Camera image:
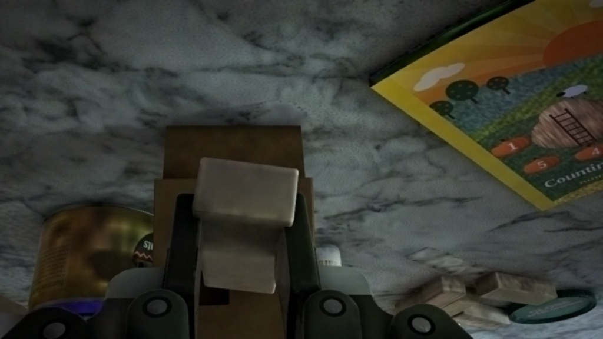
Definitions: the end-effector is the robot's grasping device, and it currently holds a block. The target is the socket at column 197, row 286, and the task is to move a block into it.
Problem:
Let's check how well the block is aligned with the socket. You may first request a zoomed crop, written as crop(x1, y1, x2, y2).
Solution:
crop(150, 89, 400, 339)
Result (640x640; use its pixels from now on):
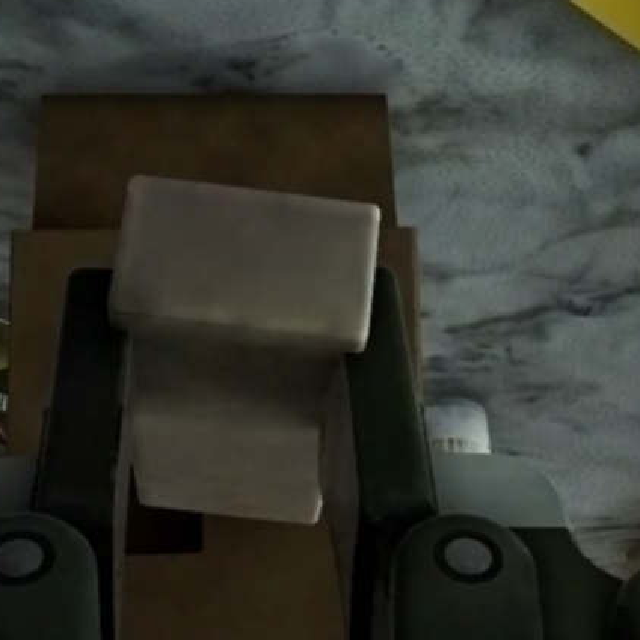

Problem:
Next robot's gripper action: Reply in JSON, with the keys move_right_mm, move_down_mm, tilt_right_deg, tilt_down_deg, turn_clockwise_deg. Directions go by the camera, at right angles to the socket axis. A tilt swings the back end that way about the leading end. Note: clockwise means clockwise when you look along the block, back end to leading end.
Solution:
{"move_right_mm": -17.9, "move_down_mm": 3.8, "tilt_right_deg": 0, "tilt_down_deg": 11, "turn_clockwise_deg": -8}

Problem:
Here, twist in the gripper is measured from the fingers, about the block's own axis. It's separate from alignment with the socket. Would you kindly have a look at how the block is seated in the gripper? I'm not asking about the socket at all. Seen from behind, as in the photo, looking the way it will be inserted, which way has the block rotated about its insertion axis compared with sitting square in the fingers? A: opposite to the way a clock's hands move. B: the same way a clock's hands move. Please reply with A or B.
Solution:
B

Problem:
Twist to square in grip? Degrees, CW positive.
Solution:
-7°

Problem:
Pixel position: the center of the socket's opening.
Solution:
(122, 506)

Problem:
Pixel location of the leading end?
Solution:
(234, 466)

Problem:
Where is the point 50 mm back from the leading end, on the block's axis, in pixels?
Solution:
(241, 344)

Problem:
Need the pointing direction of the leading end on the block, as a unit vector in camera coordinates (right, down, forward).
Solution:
[-0.11, 0.43, 0.90]

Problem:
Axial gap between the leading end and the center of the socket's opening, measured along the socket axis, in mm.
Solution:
Unclear when looking along the axis: probably 20 to 47 mm. A look from the side would settle it.

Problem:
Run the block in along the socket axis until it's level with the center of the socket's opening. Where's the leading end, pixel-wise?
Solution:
(233, 483)

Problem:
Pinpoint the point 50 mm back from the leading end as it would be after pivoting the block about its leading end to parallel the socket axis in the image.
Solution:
(237, 430)
